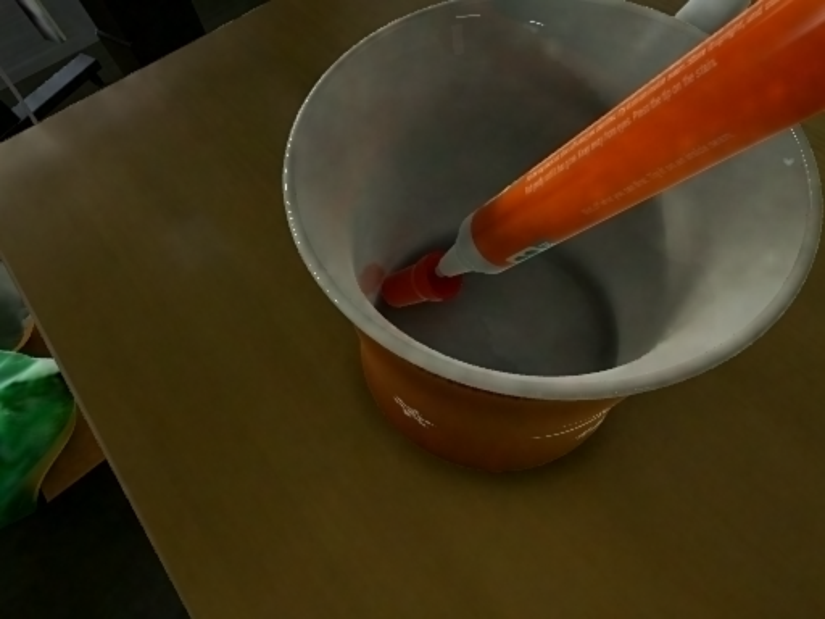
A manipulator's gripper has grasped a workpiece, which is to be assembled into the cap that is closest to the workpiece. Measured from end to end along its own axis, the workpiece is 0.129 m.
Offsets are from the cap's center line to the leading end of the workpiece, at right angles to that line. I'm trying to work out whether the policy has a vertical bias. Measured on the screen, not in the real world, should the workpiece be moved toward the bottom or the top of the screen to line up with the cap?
Bottom
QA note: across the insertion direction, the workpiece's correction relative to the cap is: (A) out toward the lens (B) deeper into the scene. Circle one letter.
B
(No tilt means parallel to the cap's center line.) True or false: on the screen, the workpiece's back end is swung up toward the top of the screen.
True
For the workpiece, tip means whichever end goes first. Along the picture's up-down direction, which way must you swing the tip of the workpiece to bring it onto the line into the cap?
Upward
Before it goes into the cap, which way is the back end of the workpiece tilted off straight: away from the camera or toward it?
The back end is tilted 7° toward the camera.
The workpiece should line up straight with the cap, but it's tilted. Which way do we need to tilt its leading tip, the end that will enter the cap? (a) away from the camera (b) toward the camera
b
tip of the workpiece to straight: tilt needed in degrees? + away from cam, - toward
-7°
